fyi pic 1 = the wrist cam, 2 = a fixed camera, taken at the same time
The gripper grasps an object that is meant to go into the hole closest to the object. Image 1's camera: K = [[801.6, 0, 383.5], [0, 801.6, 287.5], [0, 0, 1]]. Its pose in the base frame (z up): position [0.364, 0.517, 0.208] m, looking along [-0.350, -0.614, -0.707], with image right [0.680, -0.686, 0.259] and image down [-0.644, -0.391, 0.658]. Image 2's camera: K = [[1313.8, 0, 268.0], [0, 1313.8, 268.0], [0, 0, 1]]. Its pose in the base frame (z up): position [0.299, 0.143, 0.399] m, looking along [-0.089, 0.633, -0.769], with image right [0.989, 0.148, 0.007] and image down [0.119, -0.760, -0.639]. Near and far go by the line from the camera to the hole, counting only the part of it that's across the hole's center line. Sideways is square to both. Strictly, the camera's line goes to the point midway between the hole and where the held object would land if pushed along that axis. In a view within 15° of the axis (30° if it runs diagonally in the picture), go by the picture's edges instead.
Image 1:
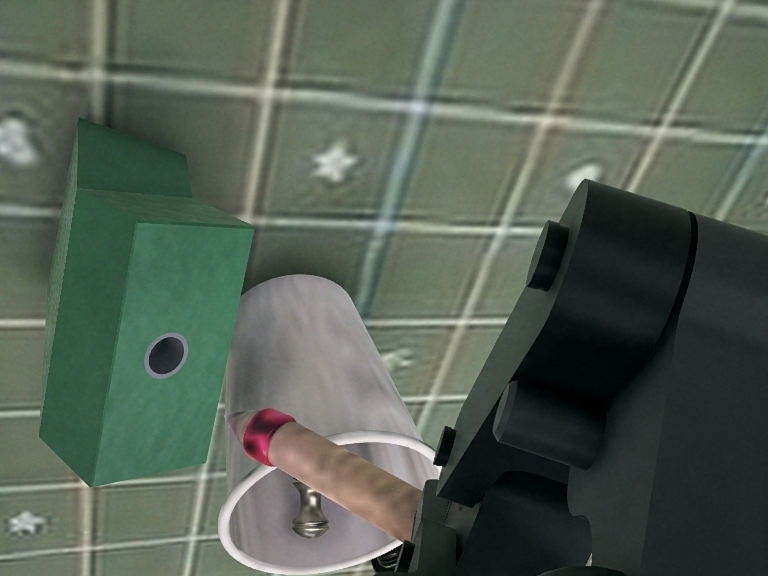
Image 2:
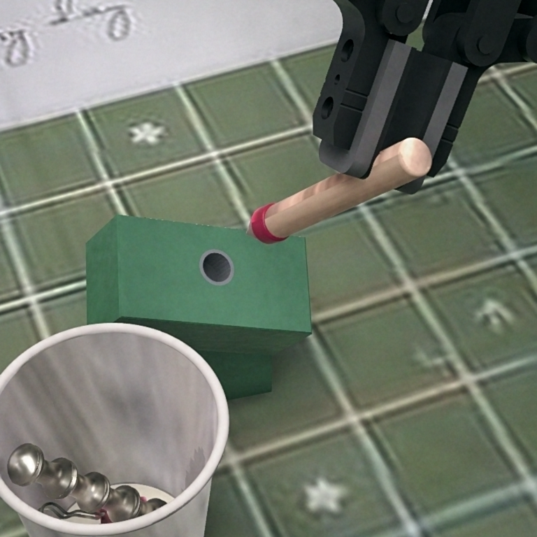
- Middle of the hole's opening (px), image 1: [166, 355]
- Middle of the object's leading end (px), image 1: [225, 414]
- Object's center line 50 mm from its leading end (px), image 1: [393, 507]
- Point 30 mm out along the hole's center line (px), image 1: [235, 403]
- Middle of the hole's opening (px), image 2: [216, 267]
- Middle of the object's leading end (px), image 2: [247, 233]
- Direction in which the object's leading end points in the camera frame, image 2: [-0.49, 0.19, 0.85]
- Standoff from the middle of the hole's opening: 29.3 mm
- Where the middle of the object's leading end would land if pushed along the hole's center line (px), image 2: [208, 261]
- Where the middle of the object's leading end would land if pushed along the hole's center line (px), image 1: [159, 366]

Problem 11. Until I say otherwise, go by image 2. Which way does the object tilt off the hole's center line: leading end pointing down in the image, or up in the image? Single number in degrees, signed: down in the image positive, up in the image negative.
-6.3

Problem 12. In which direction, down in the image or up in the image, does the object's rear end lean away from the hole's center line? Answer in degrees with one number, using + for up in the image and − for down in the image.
-6.3

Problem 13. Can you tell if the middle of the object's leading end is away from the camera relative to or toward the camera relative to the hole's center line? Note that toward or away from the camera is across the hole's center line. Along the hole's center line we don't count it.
Toward
